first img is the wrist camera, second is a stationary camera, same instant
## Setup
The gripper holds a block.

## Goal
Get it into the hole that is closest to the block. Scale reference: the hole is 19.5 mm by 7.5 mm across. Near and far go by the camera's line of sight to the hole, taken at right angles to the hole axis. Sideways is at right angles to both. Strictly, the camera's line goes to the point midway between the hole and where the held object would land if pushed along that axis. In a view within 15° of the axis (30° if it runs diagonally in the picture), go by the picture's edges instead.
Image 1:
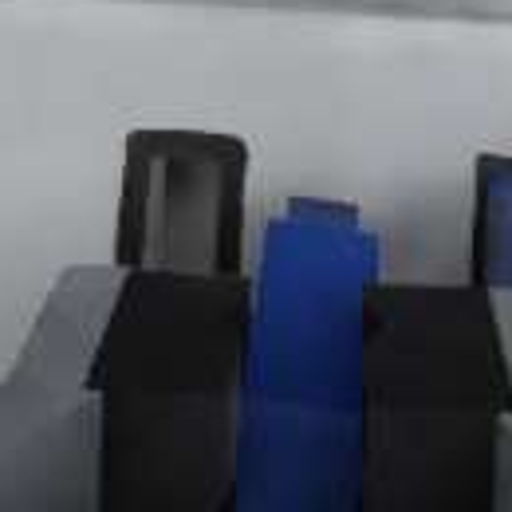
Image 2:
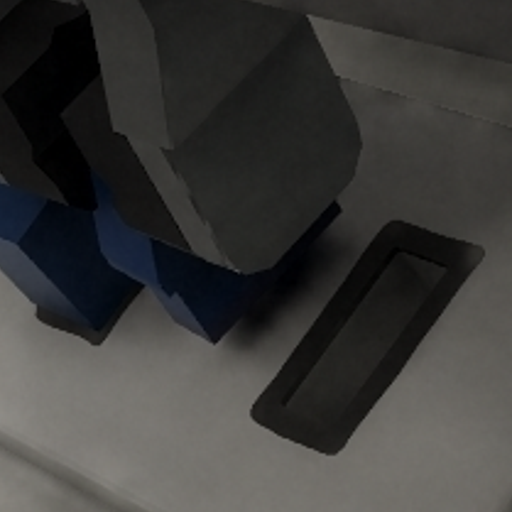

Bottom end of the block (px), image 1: (310, 297)
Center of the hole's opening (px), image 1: (178, 259)
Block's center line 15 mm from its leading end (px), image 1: (303, 385)
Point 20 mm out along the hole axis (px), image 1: (136, 345)
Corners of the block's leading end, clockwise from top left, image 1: (289, 193), (358, 204), (332, 401), (263, 390)
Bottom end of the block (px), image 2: (258, 266)
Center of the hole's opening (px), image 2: (363, 335)
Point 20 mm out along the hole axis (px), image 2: (263, 216)
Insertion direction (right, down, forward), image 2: [0.57, 0.49, 0.66]
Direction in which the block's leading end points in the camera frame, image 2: [0.52, 0.57, 0.64]
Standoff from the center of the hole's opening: 4 mm
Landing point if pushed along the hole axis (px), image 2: (275, 286)
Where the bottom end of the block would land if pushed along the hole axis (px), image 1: (312, 283)

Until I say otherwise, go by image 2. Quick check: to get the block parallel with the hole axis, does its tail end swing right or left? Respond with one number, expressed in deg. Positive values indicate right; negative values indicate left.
-4.9

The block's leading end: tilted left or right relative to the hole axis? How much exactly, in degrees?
4.9 degrees left

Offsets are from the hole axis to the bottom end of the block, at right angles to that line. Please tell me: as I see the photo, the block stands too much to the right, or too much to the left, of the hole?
Too much to the left

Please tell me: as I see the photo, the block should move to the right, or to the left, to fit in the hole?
To the right

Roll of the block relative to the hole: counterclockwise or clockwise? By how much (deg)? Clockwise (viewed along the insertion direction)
4.8 degrees clockwise

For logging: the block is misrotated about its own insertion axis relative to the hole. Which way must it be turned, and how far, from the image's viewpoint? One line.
counterclockwise 4.8 degrees

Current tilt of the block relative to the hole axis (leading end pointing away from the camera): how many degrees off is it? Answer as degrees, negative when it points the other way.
-2.1

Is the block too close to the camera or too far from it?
Too far

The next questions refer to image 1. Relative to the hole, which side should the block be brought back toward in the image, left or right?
Left
